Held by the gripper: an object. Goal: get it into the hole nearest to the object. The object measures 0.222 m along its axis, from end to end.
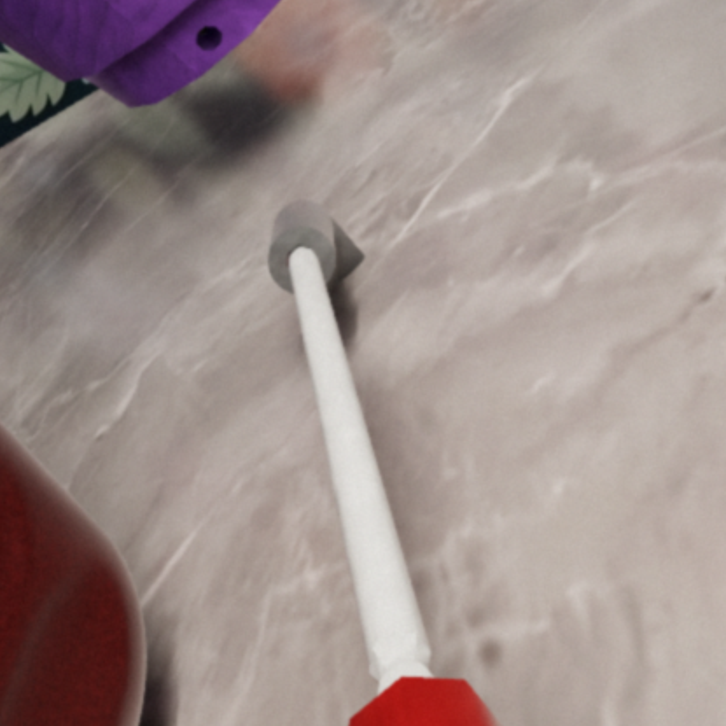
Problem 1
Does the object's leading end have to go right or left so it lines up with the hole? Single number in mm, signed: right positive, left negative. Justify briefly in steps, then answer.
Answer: Leading end at (300, 251), hole at (301, 261)
Gap along the axis ≈ 2.0 mm
Pushed straight in, it lands at (300, 249)
Its miss has a component of 1.4 px left
Scale that way ≈ 4.49 px/mm
Offset = 1.4 / 4.49 = 0.3 mm
Answer: +0.3
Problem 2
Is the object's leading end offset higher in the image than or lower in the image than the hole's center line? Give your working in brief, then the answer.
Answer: Leading end at (300, 251), hole at (301, 261)
Gap along the axis ≈ 2.0 mm
Pushed straight in, it lands at (300, 249)
Its miss has a component of 11.9 px up in the image
Scale that way ≈ 4.54 px/mm
Offset = 11.9 / 4.54 = 2.6 mm
Answer: Higher
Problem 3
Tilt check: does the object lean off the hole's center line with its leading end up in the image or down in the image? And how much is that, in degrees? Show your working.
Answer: Leading end at (300, 251)
50 mm back along its center line: (320, 334)
If it were straight, that would be at (297, 309)
The difference has a component of 25.8 px down in the image
At about 5.72 px/mm, that's 25.8 / 5.72 = 4.5 mm
Its rear end leans asin(4.5 / 50) = 5° that way, so its leading end points up in the image
Answer: 5 degrees up
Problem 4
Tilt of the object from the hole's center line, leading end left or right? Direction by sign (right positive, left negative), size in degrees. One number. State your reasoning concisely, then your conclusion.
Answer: Leading end at (300, 251)
50 mm back along its center line: (320, 334)
If it were straight, that would be at (297, 309)
The difference has a component of 23.3 px right
At about 5.64 px/mm, that's 23.3 / 5.64 = 4.1 mm
Its rear end leans asin(4.1 / 50) = 5° that way, so its leading end points left
Answer: -5
